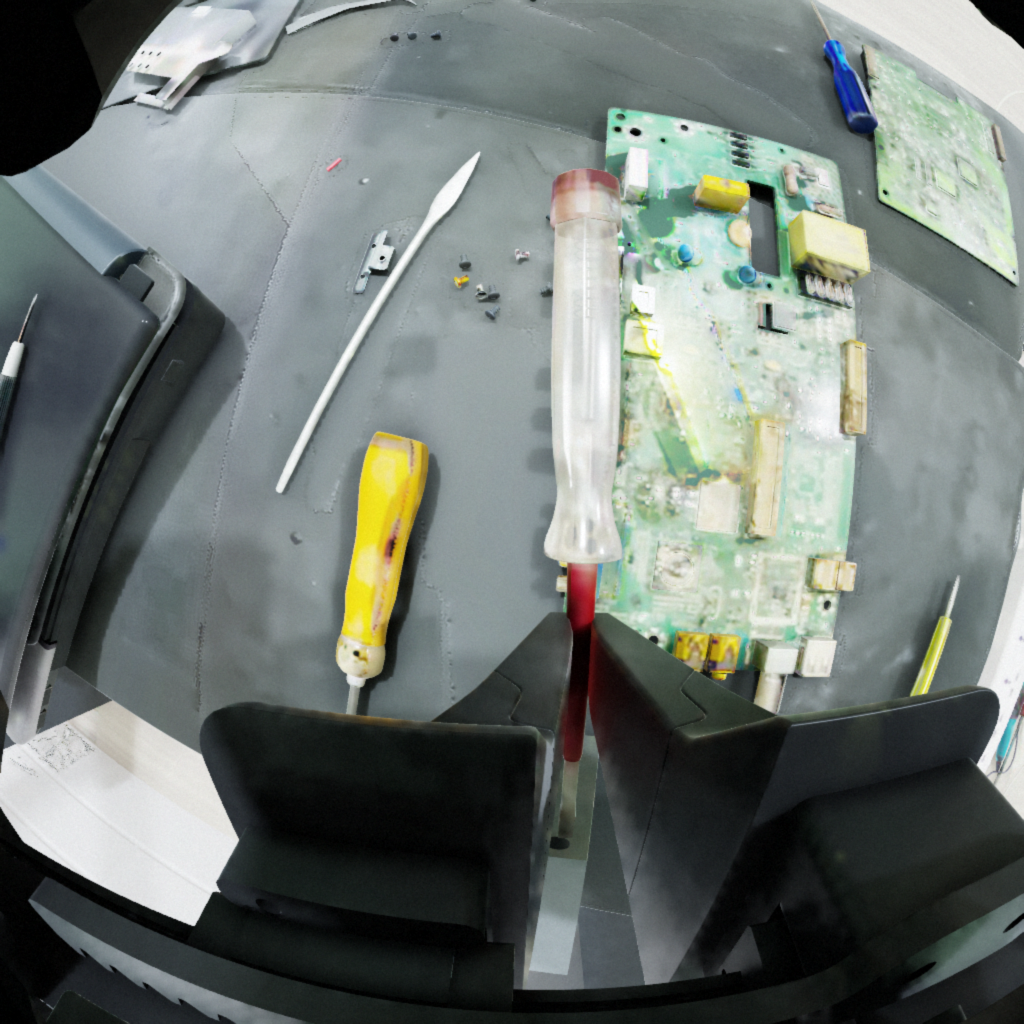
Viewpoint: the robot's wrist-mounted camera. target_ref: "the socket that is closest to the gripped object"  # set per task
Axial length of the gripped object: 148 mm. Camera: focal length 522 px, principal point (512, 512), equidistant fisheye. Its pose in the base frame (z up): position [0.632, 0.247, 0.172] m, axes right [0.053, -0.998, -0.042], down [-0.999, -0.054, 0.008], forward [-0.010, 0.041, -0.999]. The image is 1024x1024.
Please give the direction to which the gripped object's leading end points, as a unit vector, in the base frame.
[-1.00, -0.02, -0.04]
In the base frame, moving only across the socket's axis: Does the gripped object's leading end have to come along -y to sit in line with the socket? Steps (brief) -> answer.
Move right ≈ -1.7 mm, along [0.00, -0.99, 0.11]
Move to the far side ≈ 0.0 mm, along [0.00, -0.11, -0.99]
y: -1.7 × -0.99 + 0.0 × -0.11 = 1.7 mm
Answer: no
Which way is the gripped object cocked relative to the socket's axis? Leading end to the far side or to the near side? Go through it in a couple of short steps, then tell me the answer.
If it were straight, the gripped object would be seen about 54° from end-on
It's seen about 52° from end-on
Its tail end leans 54 - 52 = 2° to the near side, so its leading end points to the far side
Answer: far side
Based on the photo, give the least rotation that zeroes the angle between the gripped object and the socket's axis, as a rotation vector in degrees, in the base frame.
[0, 2, -1]
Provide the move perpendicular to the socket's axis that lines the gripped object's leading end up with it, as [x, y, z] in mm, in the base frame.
[0.0, 1.7, -0.1]
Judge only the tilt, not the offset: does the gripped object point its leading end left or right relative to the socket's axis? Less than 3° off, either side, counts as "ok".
ok
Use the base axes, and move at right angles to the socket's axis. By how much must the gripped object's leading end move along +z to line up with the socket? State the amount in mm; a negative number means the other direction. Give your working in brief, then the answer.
Move right ≈ -1.7 mm, along [0.00, -0.99, 0.11]
Move to the far side ≈ 0.0 mm, along [0.00, -0.11, -0.99]
z: -1.7 × 0.11 + 0.0 × -0.99 = -0.2 mm
Answer: -0.2
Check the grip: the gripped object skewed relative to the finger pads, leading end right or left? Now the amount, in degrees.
1° left
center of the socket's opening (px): (557, 843)
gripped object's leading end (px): (565, 837)
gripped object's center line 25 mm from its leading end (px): (572, 748)
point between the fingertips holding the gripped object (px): (572, 635)
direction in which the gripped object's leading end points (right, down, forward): [-0.03, 1.00, 0.05]
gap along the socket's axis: 1.8 mm
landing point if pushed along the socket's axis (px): (564, 843)
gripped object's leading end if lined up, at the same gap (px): (558, 837)
